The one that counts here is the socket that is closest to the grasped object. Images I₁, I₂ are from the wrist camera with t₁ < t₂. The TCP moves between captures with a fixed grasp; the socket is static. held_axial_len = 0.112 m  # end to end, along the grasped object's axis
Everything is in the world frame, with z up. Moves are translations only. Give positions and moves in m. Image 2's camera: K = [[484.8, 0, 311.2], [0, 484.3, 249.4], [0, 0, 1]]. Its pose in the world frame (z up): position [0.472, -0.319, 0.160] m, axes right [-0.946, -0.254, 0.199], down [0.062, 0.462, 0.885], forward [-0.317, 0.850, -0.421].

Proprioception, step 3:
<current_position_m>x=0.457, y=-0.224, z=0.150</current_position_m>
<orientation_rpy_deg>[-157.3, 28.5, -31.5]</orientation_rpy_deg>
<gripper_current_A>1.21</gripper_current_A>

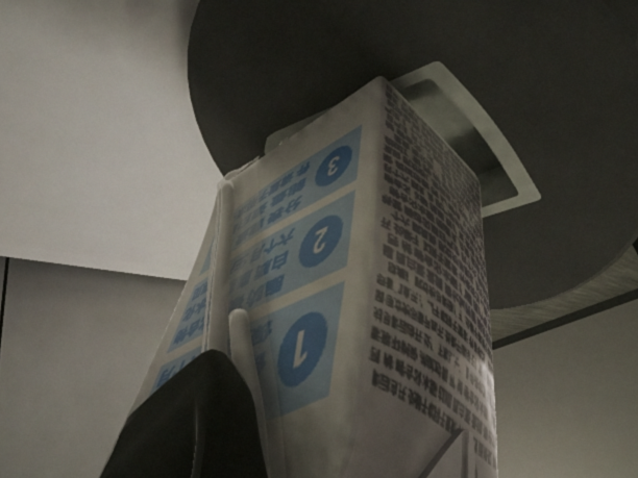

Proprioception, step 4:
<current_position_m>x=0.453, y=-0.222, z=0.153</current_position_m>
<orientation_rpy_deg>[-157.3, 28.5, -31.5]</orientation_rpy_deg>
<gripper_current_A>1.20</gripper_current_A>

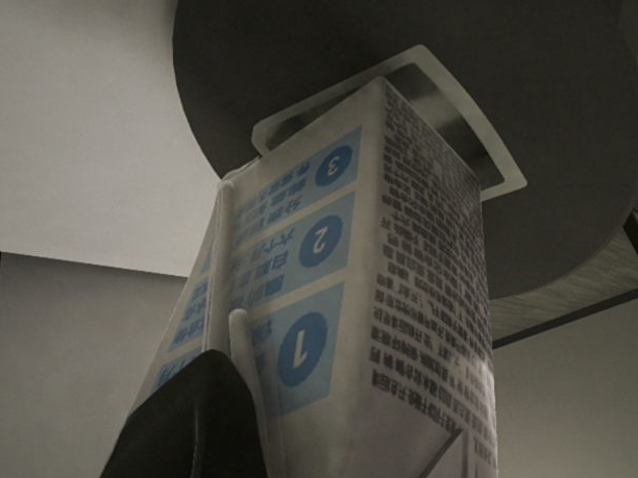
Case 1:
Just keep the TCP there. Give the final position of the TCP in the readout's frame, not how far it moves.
x=0.453, y=-0.222, z=0.153
